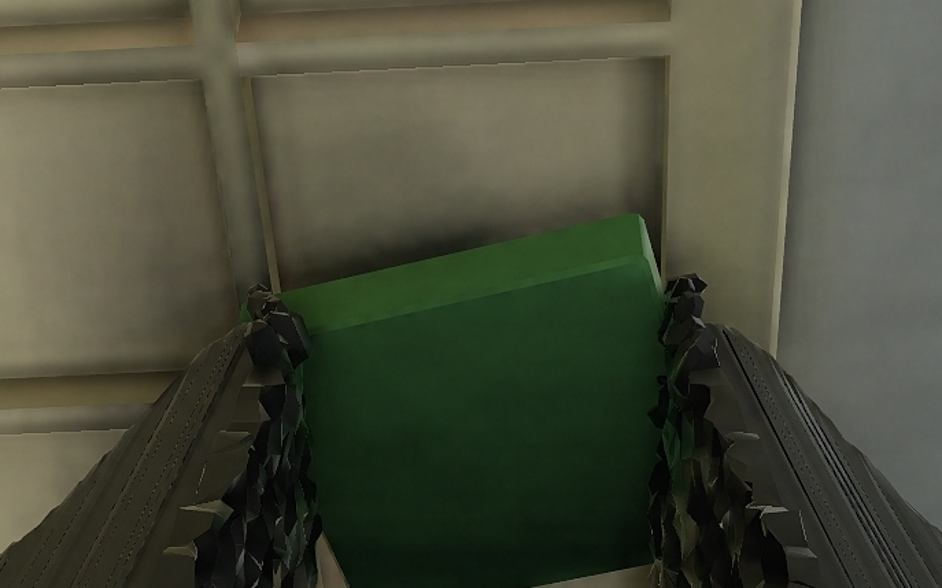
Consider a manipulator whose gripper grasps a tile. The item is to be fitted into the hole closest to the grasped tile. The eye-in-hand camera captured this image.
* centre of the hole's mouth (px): (465, 237)
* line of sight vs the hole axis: 37 degrees
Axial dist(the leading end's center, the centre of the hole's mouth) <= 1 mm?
no
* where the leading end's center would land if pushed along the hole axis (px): (491, 307)
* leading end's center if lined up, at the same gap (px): (465, 333)
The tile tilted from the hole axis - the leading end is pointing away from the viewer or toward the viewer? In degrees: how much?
0 degrees
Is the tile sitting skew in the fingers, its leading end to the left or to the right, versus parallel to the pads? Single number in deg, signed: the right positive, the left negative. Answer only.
0
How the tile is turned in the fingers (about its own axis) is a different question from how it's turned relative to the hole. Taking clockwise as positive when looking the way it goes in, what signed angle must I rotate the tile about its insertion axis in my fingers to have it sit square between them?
16°
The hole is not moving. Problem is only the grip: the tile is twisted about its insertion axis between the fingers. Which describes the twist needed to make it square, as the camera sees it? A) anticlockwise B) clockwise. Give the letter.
B
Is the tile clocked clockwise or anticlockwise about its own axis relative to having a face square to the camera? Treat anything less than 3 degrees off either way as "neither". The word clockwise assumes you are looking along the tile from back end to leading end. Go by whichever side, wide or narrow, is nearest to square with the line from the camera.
anticlockwise
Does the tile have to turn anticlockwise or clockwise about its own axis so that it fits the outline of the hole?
clockwise
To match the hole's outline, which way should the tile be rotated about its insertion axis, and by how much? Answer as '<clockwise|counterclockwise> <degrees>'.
clockwise 13
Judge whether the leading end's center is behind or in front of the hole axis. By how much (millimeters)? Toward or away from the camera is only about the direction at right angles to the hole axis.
behind, 6.2 mm
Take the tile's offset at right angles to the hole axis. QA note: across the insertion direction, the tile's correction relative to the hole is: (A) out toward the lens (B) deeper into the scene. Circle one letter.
A
